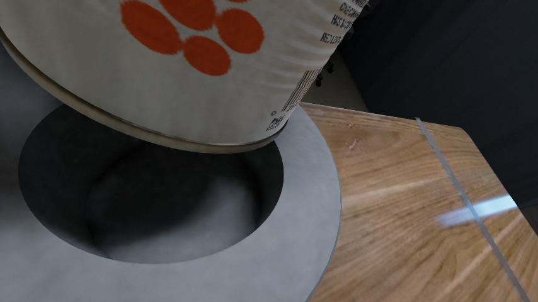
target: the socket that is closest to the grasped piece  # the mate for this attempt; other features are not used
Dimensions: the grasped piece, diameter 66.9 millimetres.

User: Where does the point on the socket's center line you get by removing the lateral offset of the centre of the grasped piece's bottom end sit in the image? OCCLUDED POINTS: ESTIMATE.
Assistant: (187, 125)
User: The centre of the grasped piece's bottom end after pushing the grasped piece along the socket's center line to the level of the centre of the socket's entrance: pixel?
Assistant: (193, 107)
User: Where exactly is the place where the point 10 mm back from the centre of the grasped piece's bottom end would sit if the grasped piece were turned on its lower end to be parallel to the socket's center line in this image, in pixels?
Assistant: (192, 38)
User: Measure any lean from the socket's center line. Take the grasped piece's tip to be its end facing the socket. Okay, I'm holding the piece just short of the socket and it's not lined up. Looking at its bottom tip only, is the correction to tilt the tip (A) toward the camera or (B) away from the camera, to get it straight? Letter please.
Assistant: B
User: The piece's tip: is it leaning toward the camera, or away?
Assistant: toward
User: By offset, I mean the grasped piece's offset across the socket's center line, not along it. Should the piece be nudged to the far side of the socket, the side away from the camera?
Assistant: No
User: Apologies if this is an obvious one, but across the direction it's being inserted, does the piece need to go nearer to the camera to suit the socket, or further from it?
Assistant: nearer
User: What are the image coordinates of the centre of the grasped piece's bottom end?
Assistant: (193, 69)
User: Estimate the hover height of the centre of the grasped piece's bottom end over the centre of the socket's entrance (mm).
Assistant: 17.0
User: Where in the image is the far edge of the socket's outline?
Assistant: (187, 86)
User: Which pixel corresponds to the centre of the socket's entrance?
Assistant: (189, 157)
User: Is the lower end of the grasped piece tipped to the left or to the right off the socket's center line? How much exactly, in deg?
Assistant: 8.1° left
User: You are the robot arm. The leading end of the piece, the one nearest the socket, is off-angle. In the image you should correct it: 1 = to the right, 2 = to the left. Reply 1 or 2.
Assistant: 1
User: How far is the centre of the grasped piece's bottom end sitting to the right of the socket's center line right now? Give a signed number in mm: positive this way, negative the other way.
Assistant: +1.7
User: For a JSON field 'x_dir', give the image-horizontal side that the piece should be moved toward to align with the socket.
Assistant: left
